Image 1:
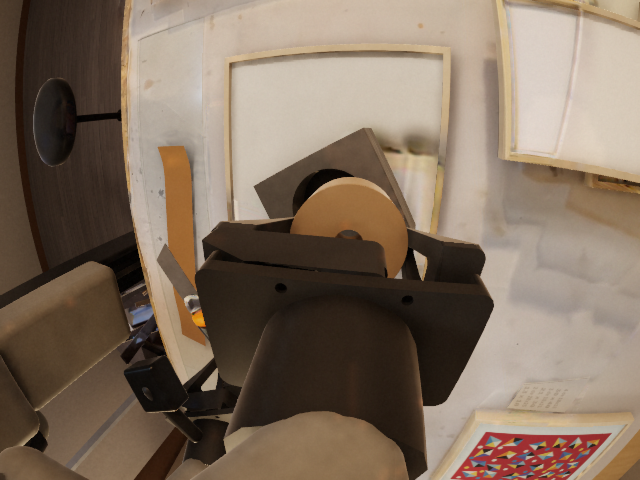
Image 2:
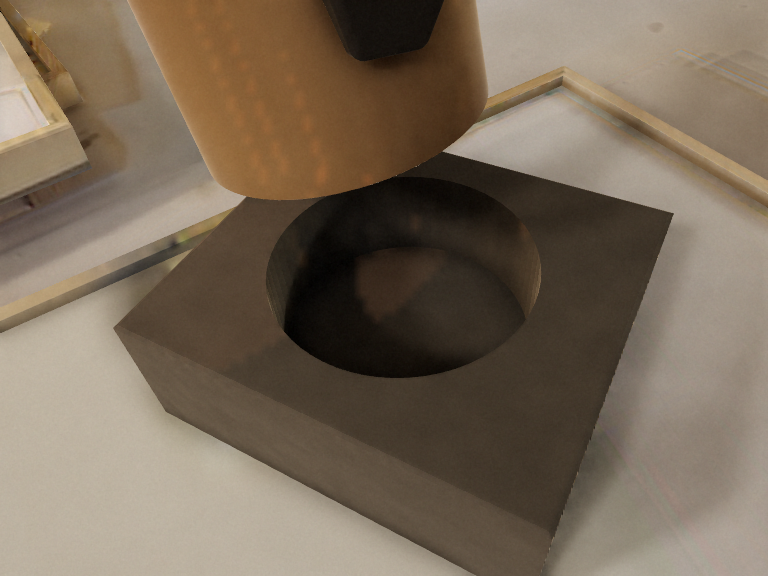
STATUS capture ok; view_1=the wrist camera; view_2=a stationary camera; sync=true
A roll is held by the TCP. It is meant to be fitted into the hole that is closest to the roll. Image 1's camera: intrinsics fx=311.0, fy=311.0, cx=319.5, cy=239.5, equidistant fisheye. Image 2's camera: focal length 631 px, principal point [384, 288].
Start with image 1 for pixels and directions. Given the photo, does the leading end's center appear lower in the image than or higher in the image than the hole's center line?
lower
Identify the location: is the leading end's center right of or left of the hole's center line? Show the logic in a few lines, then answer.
Leading end at [349, 224], hole at [331, 210]
Gap along the axis ≈ 30.4 mm
Pushed straight in, it lands at [358, 214]
Its miss has a component of 26.8 px right
Scale that way ≈ 1.2 px/mm
Offset = 26.8 / 1.2 = 22.3 mm
Answer: right
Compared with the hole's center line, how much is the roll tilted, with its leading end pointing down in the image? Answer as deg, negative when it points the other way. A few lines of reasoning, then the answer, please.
Leading end at [349, 224]
30 mm back along its center line: [349, 236]
If it were straight, that would be at [339, 238]
The difference has a component of 3.2 px up in the image
At about 1.51 px/mm, that's 3.2 / 1.51 = 2.1 mm
Its tail end leans asin(2.1 / 30) = 4° that way, so its leading end points down in the image
Answer: 4
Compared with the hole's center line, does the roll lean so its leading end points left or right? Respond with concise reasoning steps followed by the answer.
Leading end at [349, 224]
30 mm back along its center line: [349, 236]
If it were straight, that would be at [339, 238]
The difference has a component of 9.5 px right
At about 1.57 px/mm, that's 9.5 / 1.57 = 6.1 mm
Its tail end leans asin(6.1 / 30) = 12° that way, so its leading end points left
Answer: left
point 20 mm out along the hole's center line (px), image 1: [324, 217]
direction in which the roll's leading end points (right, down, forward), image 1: [0.11, -0.28, 0.95]
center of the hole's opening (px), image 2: [401, 263]
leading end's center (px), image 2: [345, 119]
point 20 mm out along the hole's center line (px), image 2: [397, 203]
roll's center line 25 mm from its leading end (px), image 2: [313, 14]
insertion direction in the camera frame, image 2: [0.07, 0.66, 0.75]
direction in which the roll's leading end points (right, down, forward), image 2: [0.24, 0.74, 0.63]
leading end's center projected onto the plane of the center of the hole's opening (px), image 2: [358, 215]
